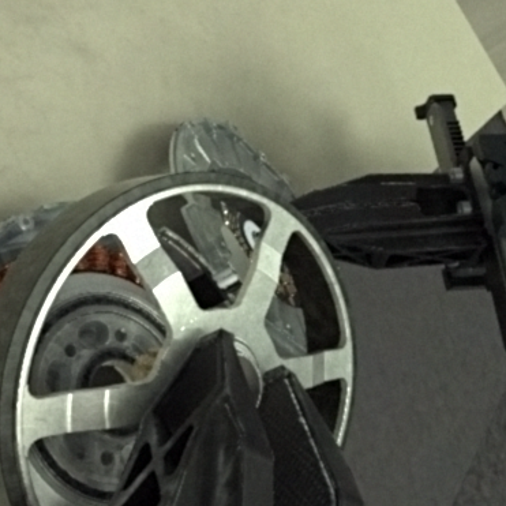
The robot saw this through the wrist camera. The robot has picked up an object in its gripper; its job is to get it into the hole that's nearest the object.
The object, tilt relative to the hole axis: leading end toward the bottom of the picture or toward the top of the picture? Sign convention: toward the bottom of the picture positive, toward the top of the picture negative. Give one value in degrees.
-19

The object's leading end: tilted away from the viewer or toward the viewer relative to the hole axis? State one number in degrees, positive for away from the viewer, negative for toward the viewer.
12

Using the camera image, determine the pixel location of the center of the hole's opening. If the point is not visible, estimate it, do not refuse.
(119, 392)

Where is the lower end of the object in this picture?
(143, 368)

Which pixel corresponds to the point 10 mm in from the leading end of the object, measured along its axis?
(168, 375)

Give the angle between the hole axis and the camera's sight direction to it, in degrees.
37°

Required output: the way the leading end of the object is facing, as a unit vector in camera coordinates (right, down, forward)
[-0.65, 0.04, 0.76]

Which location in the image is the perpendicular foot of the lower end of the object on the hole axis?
(147, 380)

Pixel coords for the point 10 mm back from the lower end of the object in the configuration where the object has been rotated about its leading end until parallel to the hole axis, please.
(171, 356)

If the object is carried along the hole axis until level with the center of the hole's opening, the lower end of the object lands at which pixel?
(115, 381)
